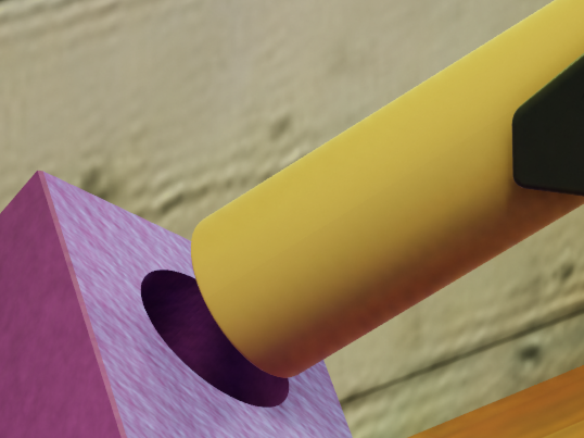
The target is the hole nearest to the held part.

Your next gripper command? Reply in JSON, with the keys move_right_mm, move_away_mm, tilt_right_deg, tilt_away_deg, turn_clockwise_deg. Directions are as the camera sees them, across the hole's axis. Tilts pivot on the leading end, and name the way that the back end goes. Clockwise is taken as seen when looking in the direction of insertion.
{"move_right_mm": 0.3, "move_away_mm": 1.5, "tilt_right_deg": -15, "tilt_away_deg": 4, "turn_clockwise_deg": 0}
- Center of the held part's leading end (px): (247, 298)
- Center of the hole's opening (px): (215, 337)
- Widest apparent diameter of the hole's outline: 186 px
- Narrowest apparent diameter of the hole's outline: 77 px
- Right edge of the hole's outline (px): (284, 400)
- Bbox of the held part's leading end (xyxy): [188, 218, 305, 379]
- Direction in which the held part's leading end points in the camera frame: [-0.78, 0.47, 0.40]
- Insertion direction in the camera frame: [-0.63, 0.69, 0.37]

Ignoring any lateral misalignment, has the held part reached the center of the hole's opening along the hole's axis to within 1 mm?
No
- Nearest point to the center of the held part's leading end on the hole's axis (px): (251, 297)
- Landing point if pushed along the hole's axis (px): (211, 339)
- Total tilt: 15.3 deg
